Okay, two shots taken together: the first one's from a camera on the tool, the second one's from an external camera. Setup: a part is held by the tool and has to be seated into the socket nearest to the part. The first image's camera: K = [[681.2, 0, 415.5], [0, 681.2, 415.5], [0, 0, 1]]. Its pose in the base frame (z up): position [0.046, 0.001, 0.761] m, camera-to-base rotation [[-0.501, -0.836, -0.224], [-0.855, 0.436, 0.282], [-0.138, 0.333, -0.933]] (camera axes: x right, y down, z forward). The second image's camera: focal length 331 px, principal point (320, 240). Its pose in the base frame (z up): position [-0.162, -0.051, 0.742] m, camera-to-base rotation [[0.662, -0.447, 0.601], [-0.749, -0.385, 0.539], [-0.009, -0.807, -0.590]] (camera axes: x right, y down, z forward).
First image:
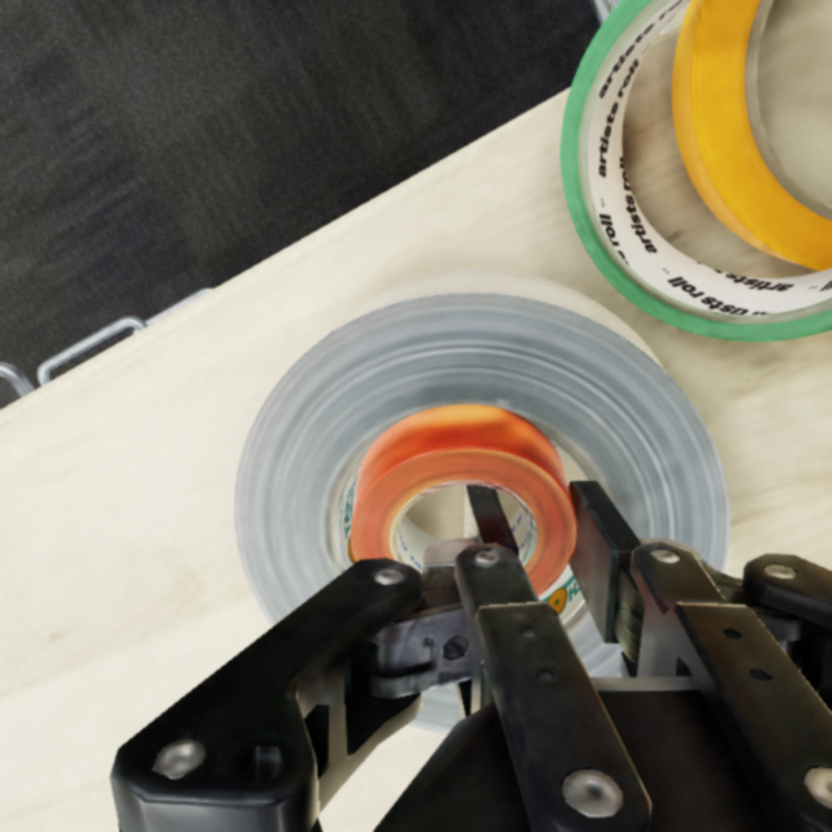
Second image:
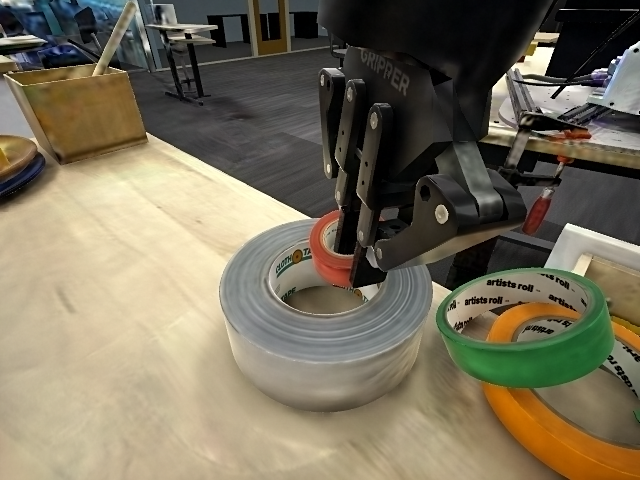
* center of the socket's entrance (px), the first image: (467, 540)
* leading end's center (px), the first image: (460, 492)
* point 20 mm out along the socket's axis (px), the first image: (462, 580)
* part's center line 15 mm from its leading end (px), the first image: (464, 530)
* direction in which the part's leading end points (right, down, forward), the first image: [-0.01, -0.51, 0.86]
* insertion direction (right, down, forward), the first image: [0.14, -0.33, 0.93]
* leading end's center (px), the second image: (351, 254)
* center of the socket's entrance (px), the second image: (325, 272)
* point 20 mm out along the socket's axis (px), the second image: (325, 248)
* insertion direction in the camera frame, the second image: [0.01, 0.81, 0.59]
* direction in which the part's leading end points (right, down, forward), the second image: [0.14, 0.67, 0.73]
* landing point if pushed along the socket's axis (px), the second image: (351, 264)
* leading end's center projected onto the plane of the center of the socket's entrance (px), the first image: (463, 477)
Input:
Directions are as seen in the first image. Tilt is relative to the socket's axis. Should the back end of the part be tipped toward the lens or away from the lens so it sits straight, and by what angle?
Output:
Toward the lens, 10°
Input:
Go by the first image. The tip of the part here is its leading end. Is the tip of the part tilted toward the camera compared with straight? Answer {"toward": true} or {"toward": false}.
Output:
{"toward": true}
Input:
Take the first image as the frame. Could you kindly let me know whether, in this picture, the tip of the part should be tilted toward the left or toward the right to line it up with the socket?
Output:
The tip should be tilted toward the right.
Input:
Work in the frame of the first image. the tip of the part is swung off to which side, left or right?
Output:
left
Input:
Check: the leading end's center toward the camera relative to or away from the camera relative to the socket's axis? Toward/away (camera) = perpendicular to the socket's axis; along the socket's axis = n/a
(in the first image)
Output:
toward
